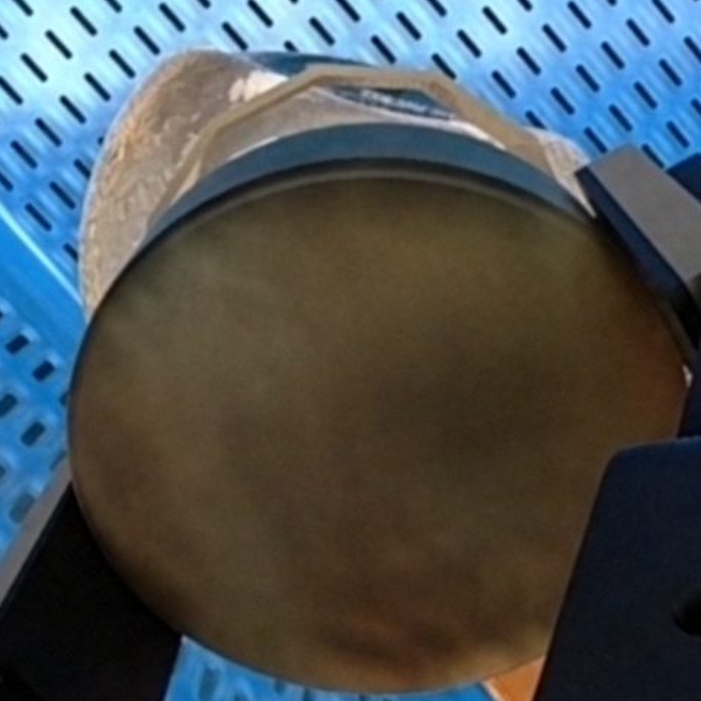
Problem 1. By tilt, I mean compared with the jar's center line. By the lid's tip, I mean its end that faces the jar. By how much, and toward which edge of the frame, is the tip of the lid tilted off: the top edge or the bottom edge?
15° toward the top edge

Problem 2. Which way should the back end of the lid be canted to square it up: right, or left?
It should be canted right.

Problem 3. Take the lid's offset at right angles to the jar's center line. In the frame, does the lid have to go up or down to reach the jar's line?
It has to go up in the frame.
